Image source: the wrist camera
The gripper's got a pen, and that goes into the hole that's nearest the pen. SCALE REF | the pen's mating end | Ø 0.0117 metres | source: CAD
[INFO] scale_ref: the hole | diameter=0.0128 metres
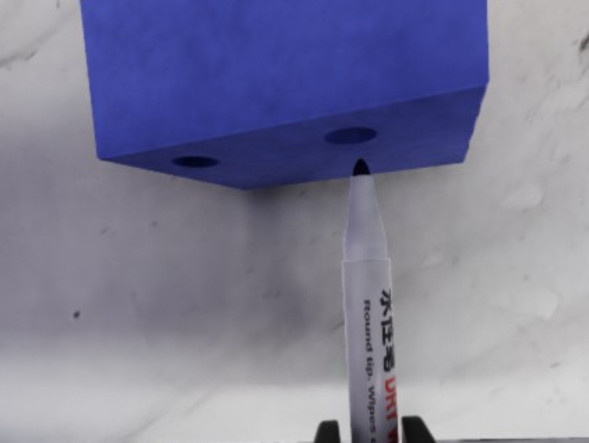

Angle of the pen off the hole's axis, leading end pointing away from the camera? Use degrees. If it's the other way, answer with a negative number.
2
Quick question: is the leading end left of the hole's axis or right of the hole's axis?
Right
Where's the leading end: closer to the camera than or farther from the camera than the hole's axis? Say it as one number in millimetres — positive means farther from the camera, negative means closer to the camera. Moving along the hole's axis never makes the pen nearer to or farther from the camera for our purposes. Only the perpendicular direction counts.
9.0
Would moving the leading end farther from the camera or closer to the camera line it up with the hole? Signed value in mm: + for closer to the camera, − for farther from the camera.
9.0
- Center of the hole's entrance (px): (350, 136)
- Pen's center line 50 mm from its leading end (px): (369, 344)
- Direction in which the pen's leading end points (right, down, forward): [-0.06, -1.00, -0.04]
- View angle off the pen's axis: 75°
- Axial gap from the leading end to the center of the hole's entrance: 3.2 mm
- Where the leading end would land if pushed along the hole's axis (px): (359, 146)
